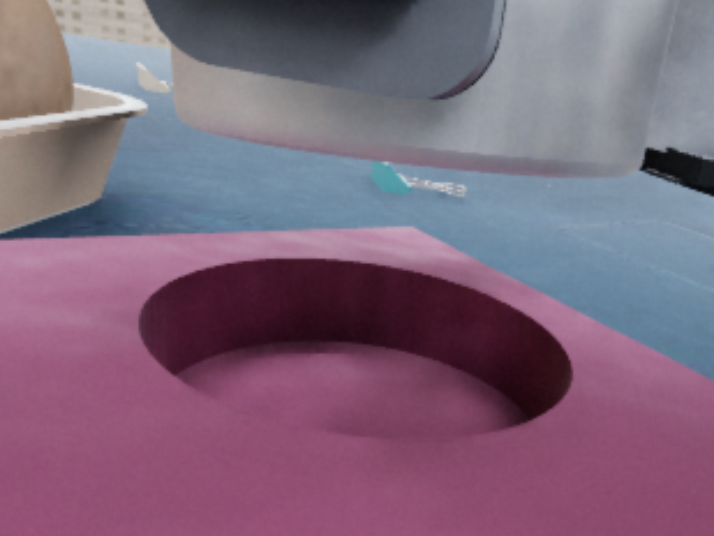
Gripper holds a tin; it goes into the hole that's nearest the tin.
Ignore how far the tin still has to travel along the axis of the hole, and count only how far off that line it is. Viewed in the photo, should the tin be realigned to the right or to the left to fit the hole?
Left
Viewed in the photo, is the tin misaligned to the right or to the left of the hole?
Right
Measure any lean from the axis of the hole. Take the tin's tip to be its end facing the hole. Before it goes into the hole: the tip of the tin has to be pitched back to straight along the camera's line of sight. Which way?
Away from the lens
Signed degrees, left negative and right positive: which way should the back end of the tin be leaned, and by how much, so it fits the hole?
+4°
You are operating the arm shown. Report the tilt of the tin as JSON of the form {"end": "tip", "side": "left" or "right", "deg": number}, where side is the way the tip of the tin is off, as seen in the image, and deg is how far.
{"end": "tip", "side": "right", "deg": 4}
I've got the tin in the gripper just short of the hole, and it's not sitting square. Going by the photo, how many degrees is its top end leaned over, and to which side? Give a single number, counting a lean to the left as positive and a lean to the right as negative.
4°
